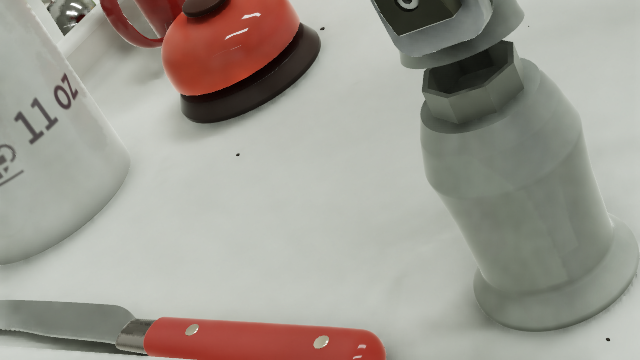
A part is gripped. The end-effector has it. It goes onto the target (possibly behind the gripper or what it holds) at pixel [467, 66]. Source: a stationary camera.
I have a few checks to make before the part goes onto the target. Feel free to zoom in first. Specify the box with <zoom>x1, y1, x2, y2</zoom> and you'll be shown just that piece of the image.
<zoom>380, 0, 580, 200</zoom>
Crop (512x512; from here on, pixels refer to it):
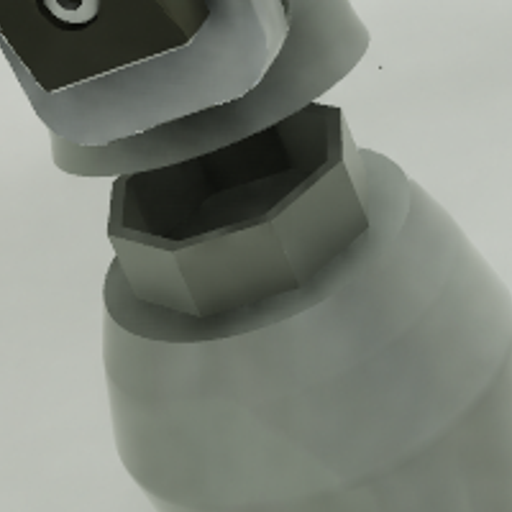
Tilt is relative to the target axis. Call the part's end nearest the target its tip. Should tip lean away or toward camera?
away
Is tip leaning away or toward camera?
toward
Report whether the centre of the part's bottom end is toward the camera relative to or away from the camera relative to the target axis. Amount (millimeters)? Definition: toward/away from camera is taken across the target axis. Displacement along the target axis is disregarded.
toward, 0.6 mm
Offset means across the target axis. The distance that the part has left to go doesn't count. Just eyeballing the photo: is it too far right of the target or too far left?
It's too far right.
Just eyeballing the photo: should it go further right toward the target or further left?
It should go further left.
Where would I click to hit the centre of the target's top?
[223, 170]
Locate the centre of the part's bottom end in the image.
[207, 94]
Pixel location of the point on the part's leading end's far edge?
[187, 49]
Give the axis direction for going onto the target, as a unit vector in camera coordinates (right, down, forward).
[0.43, 0.75, 0.51]
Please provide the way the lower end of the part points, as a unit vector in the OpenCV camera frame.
[0.40, 0.83, 0.38]
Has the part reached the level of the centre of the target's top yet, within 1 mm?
no
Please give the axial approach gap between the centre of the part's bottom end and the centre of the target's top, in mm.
8.1 mm
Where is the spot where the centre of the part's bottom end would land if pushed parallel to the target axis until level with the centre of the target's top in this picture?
[239, 167]
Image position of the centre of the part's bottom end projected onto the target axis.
[191, 97]
